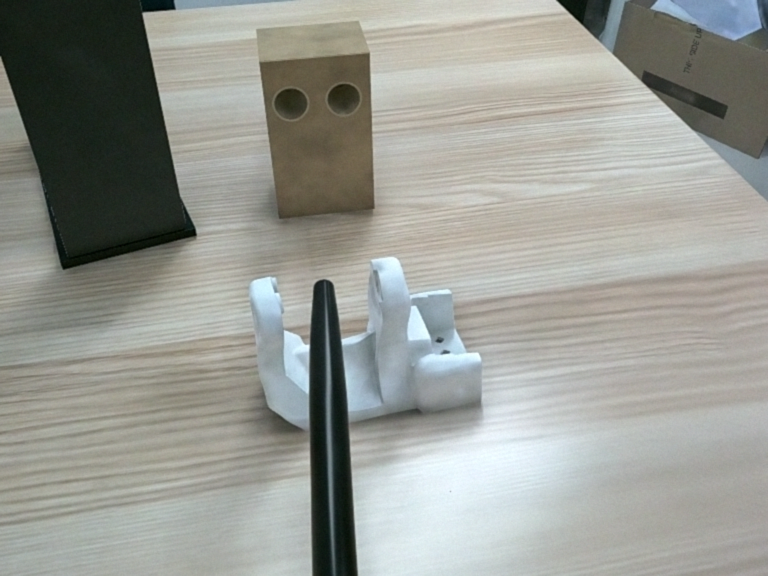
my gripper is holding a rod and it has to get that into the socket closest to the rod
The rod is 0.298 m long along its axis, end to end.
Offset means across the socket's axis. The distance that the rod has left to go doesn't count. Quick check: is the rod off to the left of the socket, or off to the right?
It's off to the right.
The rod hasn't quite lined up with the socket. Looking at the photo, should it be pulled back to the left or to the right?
It should be pulled back to the left.
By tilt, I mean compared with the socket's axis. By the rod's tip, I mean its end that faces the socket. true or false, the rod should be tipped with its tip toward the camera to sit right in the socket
false
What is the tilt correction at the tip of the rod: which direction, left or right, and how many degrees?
Left, 5°
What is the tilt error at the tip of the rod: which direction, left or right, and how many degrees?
Right, 5°
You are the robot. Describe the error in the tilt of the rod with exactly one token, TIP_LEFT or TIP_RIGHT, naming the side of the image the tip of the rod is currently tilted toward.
TIP_RIGHT
